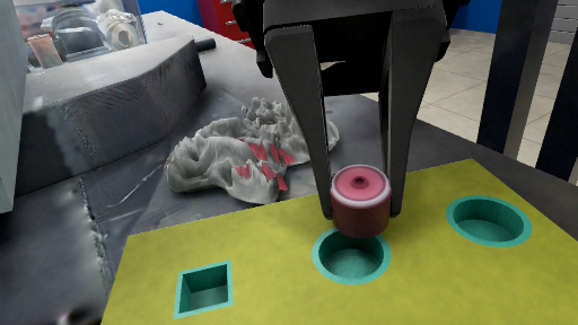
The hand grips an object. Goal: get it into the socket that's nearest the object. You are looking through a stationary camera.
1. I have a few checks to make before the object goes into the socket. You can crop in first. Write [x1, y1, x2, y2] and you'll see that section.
[270, 160, 430, 320]
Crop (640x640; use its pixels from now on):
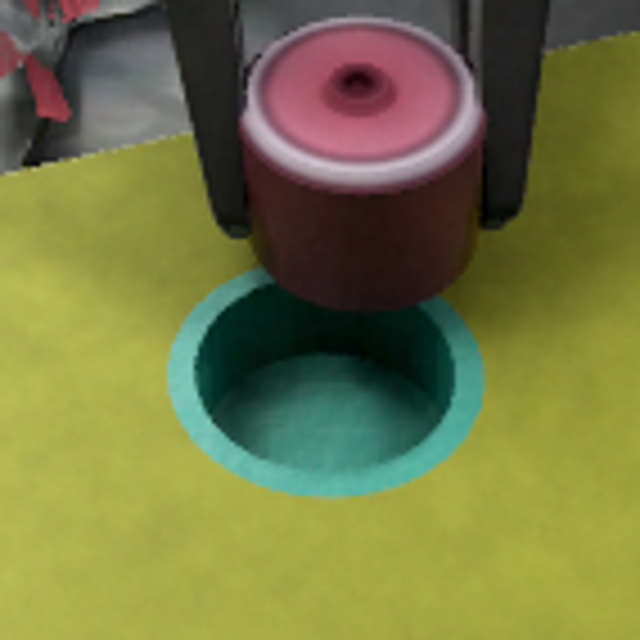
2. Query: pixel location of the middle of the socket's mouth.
(322, 366)
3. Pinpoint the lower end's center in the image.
(360, 218)
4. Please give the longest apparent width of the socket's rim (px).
260 px
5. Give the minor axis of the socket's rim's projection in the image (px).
196 px
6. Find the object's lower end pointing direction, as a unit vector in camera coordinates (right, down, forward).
[0.14, 0.76, 0.64]
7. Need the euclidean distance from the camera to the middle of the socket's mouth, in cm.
14.8 cm
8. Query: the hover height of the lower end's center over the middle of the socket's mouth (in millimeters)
4.7 mm
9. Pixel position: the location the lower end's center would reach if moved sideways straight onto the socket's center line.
(320, 334)
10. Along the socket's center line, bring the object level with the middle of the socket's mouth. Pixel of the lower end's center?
(361, 250)
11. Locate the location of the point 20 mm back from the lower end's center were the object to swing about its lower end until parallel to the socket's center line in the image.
(356, 73)
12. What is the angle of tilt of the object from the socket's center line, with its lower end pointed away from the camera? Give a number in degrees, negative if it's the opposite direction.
8
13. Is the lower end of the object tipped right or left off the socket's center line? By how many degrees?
0 degrees
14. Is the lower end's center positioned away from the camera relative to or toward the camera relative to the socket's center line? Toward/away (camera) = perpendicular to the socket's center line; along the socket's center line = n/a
Away
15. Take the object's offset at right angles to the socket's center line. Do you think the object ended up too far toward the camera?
No
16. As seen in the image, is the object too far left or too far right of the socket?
Too far right
